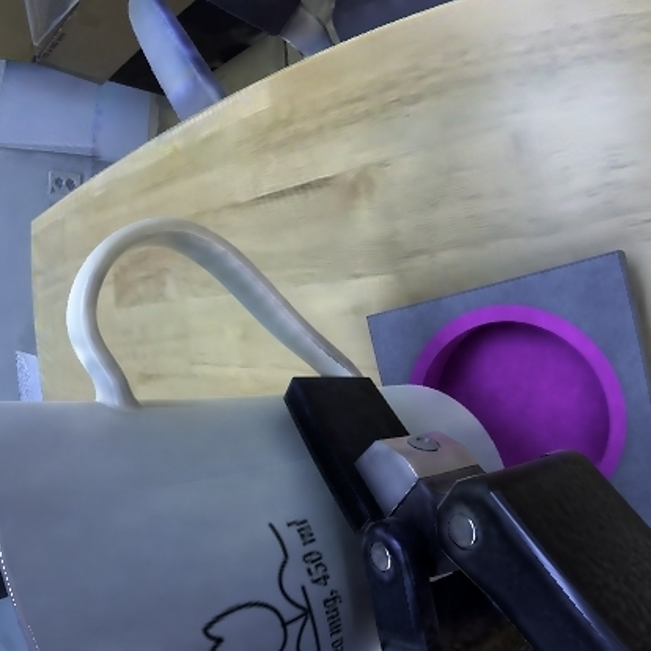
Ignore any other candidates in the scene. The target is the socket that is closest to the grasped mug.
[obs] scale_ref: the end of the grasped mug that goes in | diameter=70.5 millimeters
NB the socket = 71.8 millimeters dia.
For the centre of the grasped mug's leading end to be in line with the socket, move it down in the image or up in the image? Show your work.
Leading end at (423, 481), socket at (508, 421)
Gap along the axis ≈ 22.3 mm
Pushed straight in, it lands at (451, 459)
Its miss has a component of 45.6 px down in the image
Scale that way ≈ 2.52 px/mm
Offset = 45.6 / 2.52 = 18.1 mm
=> up

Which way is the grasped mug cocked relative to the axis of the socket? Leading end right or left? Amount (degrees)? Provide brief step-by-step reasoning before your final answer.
Leading end at (423, 481)
50 mm back along its center line: (308, 529)
If it were straight, that would be at (333, 548)
The difference has a component of 28.6 px left
At about 3.14 px/mm, that's 28.6 / 3.14 = 9.1 mm
Its rear end leans asin(9.1 / 50) = 10° that way, so its leading end points right
=> right, 10°

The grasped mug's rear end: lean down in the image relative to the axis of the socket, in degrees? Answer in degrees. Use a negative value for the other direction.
-3

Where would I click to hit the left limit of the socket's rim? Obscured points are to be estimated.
(418, 409)

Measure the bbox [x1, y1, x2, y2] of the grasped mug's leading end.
[354, 385, 511, 568]

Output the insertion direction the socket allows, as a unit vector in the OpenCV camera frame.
[0.44, -0.01, 0.90]
